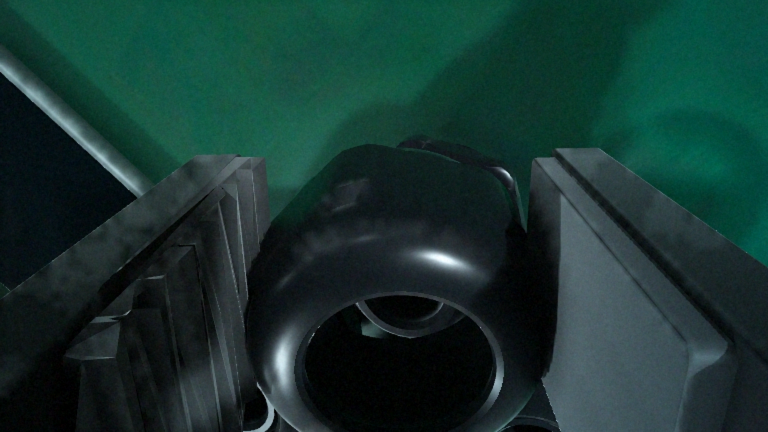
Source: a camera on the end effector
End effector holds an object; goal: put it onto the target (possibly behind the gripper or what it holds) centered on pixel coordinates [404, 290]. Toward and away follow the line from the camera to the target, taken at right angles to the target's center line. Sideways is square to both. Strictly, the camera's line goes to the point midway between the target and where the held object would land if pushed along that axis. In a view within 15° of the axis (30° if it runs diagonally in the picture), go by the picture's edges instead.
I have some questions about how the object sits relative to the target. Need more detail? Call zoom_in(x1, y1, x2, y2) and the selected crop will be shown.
zoom_in(260, 10, 650, 400)
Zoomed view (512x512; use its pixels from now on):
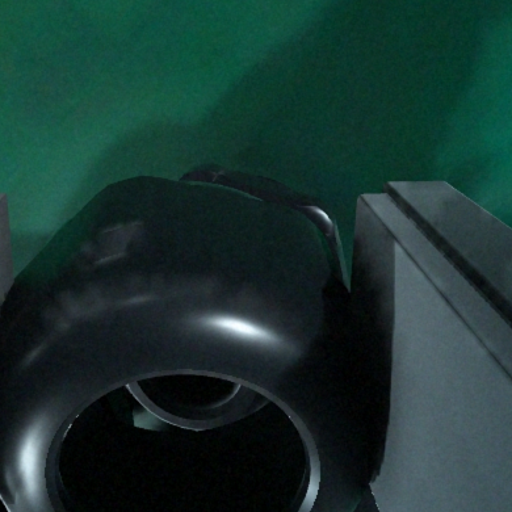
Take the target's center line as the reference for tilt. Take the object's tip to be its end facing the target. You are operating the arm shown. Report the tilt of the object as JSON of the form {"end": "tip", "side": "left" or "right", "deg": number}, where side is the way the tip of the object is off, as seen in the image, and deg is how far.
{"end": "tip", "side": "left", "deg": 16.6}
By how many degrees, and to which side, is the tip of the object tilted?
16.6° to the left
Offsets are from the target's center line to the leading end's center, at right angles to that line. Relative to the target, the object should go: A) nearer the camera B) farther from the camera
B
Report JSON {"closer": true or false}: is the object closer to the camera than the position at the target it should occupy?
{"closer": true}
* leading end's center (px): (178, 324)
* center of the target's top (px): (189, 368)
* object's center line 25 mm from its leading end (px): (182, 469)
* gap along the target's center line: 9.3 mm
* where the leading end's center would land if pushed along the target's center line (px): (196, 294)
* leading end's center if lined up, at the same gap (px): (171, 403)
